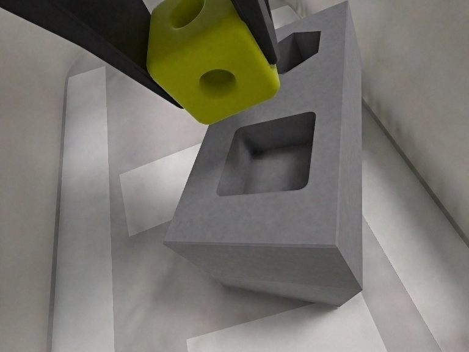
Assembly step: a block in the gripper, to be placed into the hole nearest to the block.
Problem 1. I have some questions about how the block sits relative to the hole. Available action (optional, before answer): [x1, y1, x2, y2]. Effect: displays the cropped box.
[100, 0, 380, 280]
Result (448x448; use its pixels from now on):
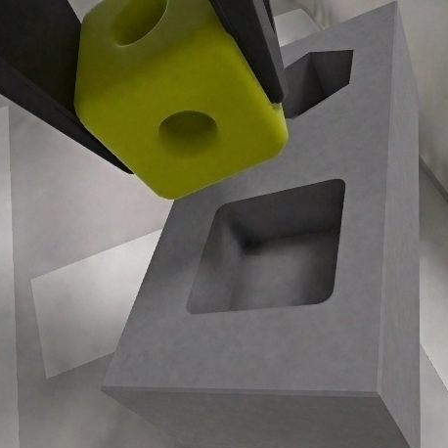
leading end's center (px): (220, 132)
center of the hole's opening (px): (264, 245)
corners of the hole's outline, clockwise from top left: (217, 205), (346, 175), (332, 303), (182, 315)
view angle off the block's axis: 51 degrees
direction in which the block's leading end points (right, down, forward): [0.47, 0.39, 0.79]
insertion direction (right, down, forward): [0.48, 0.58, 0.66]
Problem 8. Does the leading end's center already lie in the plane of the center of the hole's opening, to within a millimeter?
no
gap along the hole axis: 2.0 cm
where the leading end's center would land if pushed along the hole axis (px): (255, 191)
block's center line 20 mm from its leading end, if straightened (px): (176, 58)
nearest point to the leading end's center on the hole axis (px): (225, 184)
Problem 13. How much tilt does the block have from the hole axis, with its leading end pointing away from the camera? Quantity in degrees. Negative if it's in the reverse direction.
12
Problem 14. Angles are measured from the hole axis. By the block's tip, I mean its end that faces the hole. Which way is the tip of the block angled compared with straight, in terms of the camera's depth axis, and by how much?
Away from the camera, 12°
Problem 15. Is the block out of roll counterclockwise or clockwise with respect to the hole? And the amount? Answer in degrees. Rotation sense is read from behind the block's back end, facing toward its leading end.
counterclockwise, 14 degrees
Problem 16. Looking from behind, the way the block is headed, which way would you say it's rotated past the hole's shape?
Counterclockwise.
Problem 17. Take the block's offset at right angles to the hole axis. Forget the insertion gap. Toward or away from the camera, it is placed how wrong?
Too far away from the camera
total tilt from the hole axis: 13 degrees
